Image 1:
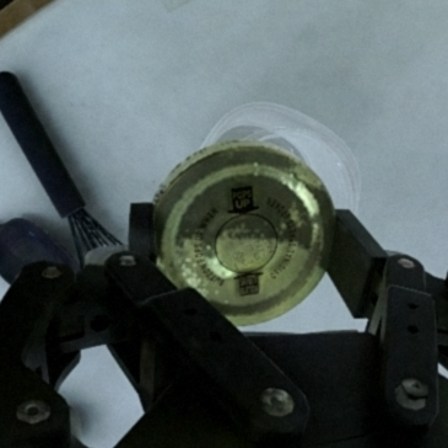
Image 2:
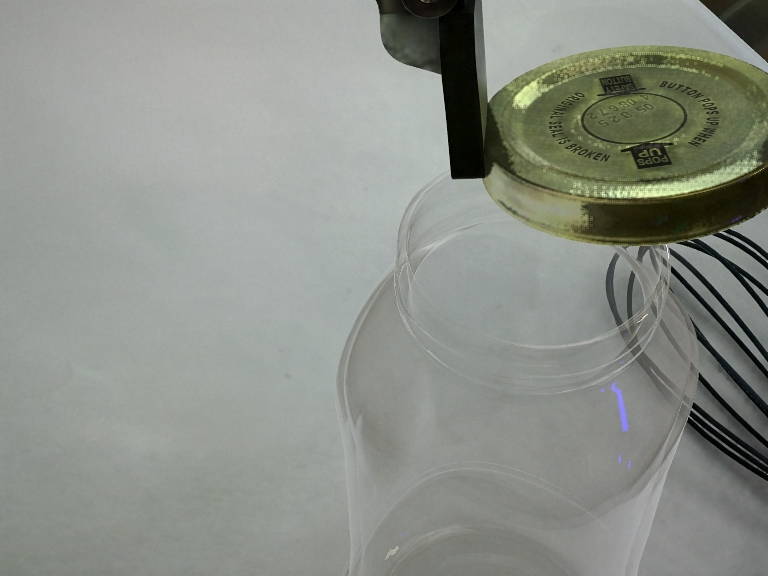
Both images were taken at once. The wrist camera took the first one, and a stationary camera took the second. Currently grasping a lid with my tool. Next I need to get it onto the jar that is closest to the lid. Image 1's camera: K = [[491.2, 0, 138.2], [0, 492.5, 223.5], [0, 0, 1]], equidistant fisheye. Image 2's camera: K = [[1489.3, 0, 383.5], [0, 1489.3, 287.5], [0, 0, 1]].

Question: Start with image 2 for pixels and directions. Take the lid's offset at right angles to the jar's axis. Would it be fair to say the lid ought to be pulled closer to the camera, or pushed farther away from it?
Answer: pulled
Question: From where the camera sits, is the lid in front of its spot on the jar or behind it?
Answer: behind
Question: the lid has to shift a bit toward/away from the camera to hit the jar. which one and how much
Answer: toward, 10.2 mm
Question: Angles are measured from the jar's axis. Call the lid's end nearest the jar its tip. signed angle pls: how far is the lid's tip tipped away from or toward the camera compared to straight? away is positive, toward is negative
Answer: -12°
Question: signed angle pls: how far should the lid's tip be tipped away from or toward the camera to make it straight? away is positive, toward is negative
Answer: +12°
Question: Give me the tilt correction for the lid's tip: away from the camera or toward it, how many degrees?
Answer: Away from the camera, 12°
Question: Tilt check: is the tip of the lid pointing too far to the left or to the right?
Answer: right
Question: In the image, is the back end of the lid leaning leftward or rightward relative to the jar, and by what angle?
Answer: Leftward, 10°
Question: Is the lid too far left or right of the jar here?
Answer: right
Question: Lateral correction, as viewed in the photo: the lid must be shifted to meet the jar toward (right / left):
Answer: Left
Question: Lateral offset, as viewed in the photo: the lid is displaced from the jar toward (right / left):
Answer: Right
